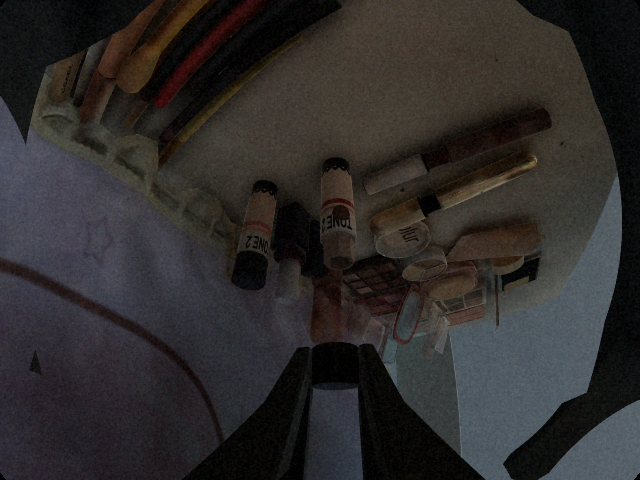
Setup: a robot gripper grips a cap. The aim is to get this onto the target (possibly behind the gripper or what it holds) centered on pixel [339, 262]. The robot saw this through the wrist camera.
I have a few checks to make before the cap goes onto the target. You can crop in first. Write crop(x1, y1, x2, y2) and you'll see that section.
crop(210, 170, 440, 400)
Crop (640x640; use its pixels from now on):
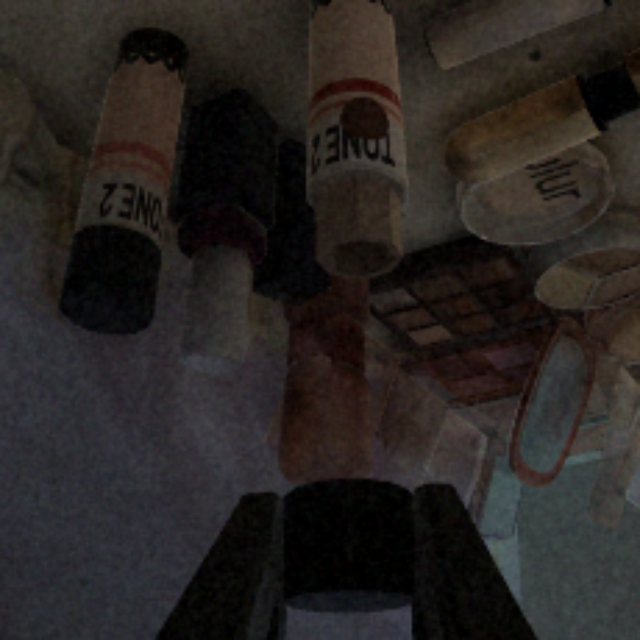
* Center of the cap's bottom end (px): (348, 498)
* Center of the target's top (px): (359, 258)
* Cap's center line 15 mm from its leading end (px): (349, 596)
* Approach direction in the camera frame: [0.01, -0.81, 0.58]
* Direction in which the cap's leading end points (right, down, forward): [0.01, -0.75, 0.66]
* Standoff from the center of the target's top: 43 mm
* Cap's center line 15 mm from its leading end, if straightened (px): (348, 597)
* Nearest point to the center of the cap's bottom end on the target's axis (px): (364, 502)
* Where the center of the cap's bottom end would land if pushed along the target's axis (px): (345, 250)
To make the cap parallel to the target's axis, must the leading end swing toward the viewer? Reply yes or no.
Yes
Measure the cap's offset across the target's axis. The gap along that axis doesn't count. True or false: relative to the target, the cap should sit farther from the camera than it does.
True
